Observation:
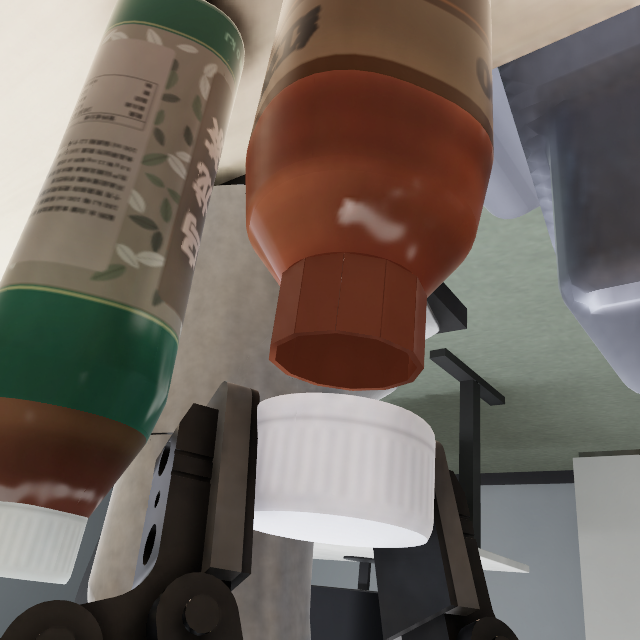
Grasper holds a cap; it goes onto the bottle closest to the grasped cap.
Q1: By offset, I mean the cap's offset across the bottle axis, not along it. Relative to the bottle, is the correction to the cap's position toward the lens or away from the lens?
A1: Toward the lens

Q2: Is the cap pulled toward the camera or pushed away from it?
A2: pushed

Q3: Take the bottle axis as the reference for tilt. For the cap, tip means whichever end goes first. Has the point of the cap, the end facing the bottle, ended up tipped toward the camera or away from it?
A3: Away from it
